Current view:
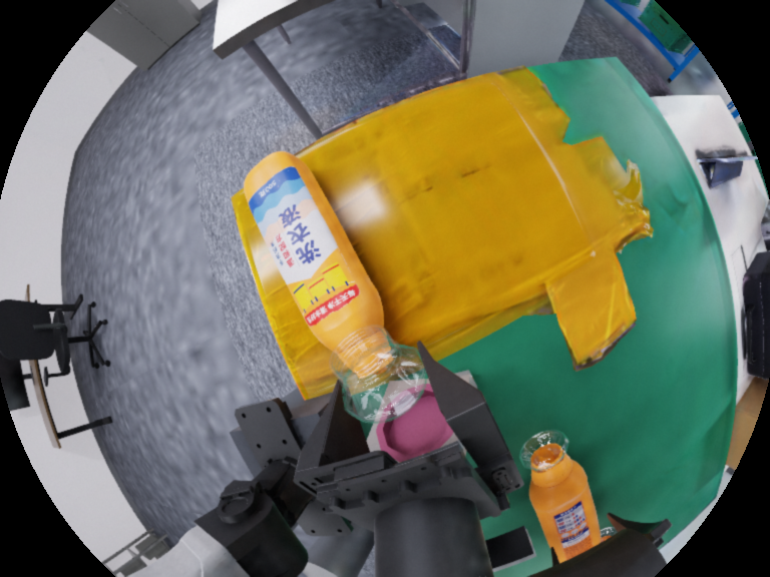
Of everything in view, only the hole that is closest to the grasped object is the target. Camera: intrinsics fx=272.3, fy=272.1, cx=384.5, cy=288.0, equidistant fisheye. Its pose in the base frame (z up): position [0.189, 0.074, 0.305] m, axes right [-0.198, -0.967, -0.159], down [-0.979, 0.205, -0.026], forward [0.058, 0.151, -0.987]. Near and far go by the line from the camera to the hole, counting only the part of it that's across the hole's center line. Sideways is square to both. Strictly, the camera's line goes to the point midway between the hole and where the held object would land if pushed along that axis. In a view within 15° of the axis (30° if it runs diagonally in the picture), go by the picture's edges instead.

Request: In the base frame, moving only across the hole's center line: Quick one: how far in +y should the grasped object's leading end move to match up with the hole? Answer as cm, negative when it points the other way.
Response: 1.08

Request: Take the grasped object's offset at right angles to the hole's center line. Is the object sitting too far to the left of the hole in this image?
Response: No

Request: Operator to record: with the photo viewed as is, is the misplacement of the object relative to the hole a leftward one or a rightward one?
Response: Rightward

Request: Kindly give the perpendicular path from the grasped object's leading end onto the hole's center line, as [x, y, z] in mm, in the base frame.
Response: [2.5, 10.8, -9.8]

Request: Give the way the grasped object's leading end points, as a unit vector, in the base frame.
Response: [-0.83, -0.23, -0.50]

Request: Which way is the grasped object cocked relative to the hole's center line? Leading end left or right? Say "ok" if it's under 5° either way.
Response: ok

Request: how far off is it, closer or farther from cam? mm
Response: closer, 14.3 mm

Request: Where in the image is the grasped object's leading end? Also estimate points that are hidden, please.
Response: [388, 387]

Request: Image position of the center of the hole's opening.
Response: [414, 420]

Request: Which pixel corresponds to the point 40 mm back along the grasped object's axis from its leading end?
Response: [358, 350]

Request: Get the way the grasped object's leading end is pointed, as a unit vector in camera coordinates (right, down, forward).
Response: [0.47, 0.78, 0.41]

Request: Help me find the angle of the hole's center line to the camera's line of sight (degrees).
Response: 39°

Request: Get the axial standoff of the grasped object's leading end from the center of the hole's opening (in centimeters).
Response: 6.51 cm

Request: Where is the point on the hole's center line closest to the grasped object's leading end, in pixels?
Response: [375, 382]

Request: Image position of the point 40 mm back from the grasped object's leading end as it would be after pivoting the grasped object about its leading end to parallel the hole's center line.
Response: [355, 352]
